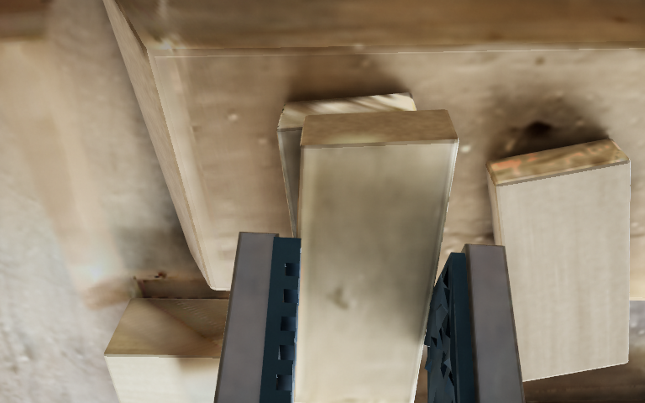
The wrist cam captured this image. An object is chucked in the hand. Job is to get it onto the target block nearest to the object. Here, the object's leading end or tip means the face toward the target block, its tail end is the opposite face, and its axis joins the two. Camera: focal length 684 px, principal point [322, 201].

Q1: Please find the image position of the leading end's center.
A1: [362, 245]
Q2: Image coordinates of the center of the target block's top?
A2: [358, 235]
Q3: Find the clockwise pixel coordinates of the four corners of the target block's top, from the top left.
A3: [273, 127], [421, 113], [432, 329], [305, 338]
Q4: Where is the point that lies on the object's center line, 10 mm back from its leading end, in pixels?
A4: [363, 278]
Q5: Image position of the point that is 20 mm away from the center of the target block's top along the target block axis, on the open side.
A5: [360, 299]
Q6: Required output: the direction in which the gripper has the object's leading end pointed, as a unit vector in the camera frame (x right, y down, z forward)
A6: [0.03, -0.47, 0.88]
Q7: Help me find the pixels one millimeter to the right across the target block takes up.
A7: 5.5
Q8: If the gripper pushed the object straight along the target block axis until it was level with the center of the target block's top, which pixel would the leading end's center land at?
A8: [361, 236]
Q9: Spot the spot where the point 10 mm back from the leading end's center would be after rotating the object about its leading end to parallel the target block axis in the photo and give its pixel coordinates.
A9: [363, 276]
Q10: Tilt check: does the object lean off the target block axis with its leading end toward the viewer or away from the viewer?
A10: Toward
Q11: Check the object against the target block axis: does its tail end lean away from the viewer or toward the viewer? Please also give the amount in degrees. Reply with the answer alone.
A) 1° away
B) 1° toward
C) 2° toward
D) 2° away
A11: D
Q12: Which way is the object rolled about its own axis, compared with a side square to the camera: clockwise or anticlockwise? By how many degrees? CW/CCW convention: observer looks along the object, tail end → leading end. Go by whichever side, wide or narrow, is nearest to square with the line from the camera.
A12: 7° clockwise
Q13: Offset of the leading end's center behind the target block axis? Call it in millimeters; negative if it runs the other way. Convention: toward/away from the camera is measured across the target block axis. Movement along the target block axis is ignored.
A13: 0.1
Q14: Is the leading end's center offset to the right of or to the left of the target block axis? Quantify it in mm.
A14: 0.5 mm right
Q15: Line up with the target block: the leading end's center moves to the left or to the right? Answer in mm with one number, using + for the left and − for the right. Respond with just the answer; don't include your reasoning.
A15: 0.5
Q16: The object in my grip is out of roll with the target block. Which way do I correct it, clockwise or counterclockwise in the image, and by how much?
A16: Counterclockwise, by 10°.
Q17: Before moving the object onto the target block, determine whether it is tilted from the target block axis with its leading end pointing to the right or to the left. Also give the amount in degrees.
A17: 0°
